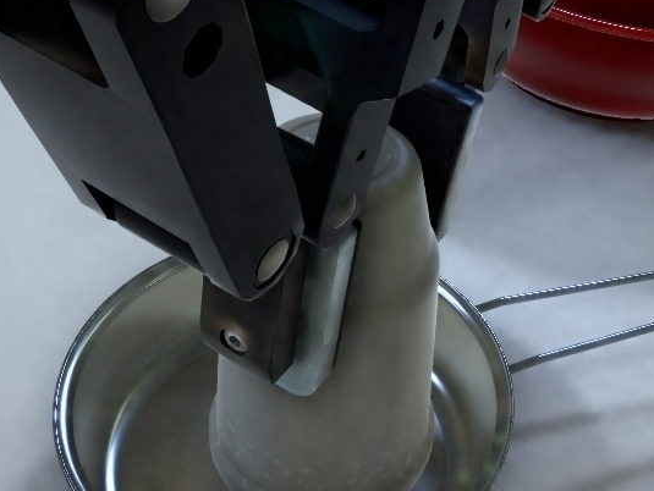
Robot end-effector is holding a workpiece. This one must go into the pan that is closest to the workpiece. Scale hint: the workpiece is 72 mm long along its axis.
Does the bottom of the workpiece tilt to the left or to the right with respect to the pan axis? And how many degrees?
1 degree right
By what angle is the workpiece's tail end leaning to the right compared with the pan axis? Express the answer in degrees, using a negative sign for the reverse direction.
-1
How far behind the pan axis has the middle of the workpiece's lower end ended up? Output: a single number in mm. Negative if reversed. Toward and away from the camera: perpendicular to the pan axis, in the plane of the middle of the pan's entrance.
-15
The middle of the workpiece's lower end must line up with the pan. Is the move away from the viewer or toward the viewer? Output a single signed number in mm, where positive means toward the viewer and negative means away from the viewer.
-15
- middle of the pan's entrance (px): (293,378)
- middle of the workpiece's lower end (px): (322,430)
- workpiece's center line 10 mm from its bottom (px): (324,398)
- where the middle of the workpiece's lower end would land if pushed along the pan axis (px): (322,437)
